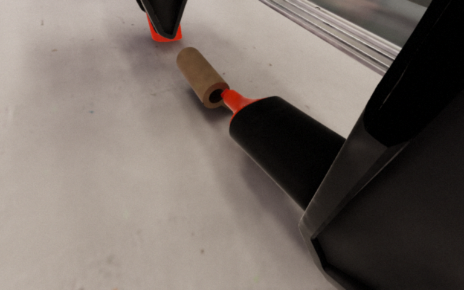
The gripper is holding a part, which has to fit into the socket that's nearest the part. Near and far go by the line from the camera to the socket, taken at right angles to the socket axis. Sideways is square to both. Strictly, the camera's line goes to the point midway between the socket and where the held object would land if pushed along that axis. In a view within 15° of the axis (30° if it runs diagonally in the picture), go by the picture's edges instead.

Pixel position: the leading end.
(223, 91)
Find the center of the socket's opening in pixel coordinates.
(216, 96)
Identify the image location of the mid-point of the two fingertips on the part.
(338, 176)
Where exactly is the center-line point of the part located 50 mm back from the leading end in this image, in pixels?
(301, 153)
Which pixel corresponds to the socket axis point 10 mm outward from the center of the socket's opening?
(226, 108)
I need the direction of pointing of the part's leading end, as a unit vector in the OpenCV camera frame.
[-0.54, -0.60, 0.58]
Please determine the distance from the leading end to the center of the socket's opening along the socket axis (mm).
0.7 mm
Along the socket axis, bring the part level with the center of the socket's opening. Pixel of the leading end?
(222, 91)
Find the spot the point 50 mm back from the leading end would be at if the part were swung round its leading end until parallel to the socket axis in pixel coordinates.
(288, 170)
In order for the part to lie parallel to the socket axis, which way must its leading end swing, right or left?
right
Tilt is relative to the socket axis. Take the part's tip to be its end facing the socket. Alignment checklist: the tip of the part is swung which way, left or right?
left
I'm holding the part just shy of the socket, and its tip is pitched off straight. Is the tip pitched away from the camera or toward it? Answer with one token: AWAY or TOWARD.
AWAY
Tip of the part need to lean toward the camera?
Yes
